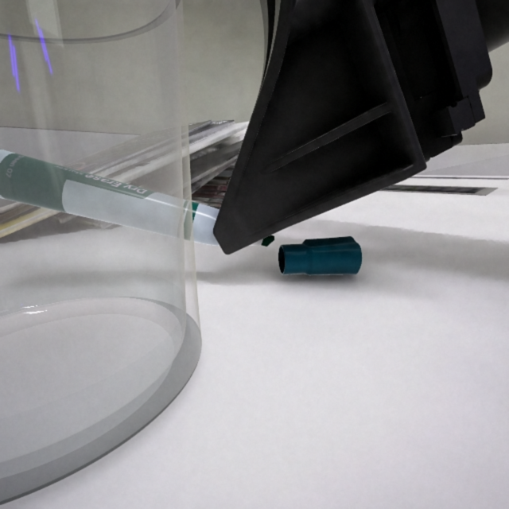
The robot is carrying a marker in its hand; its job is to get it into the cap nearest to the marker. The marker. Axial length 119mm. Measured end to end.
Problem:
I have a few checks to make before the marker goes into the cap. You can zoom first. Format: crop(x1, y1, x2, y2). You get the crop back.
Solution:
crop(210, 200, 320, 310)
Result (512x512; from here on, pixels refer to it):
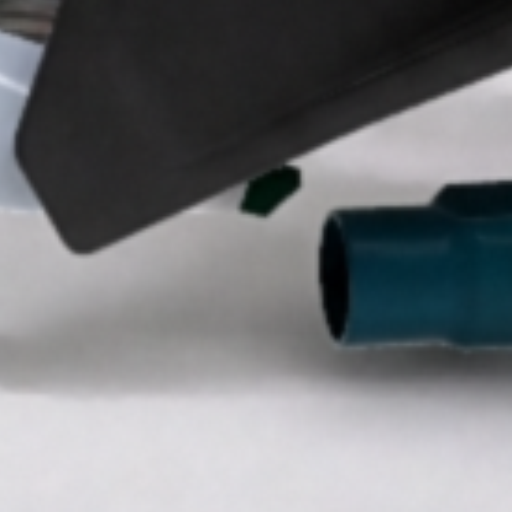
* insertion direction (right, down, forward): [0.99, -0.05, 0.14]
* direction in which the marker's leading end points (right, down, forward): [0.96, 0.23, 0.12]

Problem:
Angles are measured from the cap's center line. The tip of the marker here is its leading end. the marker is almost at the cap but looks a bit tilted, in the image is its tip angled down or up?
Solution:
its tip is angled down.

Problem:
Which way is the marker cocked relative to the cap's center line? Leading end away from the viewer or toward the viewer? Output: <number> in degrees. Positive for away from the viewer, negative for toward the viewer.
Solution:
-1

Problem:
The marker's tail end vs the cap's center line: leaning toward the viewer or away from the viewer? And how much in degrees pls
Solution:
1 degree away
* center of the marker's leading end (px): (296, 189)
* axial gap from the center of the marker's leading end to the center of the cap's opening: 3.8 mm
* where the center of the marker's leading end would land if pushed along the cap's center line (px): (334, 188)
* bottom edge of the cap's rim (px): (336, 341)

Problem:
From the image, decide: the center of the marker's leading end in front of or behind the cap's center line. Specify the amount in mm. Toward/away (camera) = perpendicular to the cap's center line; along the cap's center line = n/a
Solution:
2.1 mm in front
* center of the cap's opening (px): (334, 279)
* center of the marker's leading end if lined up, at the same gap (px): (296, 281)
